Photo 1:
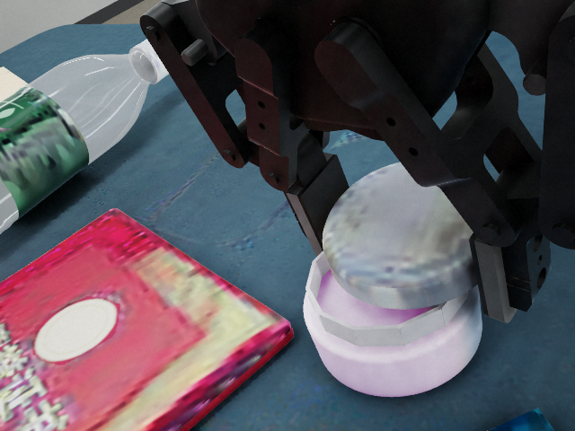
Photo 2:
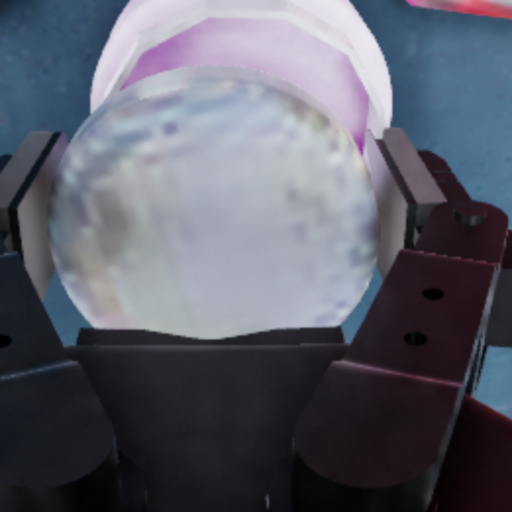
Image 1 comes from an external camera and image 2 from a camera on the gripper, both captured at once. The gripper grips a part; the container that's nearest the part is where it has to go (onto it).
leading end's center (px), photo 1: [414, 237]
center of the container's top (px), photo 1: [383, 269]
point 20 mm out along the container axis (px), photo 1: [371, 223]
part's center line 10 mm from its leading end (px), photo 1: [408, 216]
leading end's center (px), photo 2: [213, 218]
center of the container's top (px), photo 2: [242, 144]
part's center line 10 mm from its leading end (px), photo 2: [213, 244]
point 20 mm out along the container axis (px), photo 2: [247, 202]
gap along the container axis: 5.5 mm
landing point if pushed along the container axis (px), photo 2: [213, 202]
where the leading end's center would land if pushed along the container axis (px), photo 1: [417, 249]
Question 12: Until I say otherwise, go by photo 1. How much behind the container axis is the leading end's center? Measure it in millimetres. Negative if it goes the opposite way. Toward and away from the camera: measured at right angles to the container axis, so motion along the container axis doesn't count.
+6.1
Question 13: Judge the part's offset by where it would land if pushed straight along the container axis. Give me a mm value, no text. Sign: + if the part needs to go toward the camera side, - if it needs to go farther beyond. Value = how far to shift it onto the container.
6.1
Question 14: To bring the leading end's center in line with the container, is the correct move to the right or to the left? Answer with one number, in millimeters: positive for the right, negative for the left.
-12.5
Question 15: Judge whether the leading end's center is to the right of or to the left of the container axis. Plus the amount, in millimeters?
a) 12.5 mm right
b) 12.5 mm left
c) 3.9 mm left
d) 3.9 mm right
a
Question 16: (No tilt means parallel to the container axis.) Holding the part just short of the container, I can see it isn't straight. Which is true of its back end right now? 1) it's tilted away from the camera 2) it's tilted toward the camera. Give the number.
2
